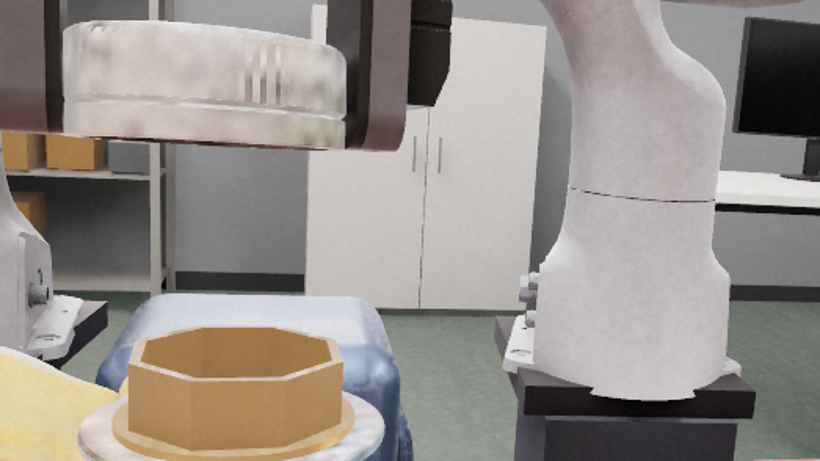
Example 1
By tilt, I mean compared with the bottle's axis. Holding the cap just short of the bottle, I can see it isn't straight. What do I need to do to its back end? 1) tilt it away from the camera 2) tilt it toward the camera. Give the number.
2

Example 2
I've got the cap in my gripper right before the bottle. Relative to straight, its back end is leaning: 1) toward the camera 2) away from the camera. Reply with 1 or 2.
2

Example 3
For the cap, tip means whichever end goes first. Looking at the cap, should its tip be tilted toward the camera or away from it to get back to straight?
away

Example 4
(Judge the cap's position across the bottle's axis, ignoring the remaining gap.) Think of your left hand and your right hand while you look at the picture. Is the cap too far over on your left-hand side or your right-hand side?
It's too far over on the left-hand side.

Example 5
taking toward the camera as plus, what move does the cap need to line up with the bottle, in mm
-2.1 mm

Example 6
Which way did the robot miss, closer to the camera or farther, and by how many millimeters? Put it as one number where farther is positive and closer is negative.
-2.1 mm

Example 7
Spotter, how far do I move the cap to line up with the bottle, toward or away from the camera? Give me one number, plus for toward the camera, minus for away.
-2.1 mm
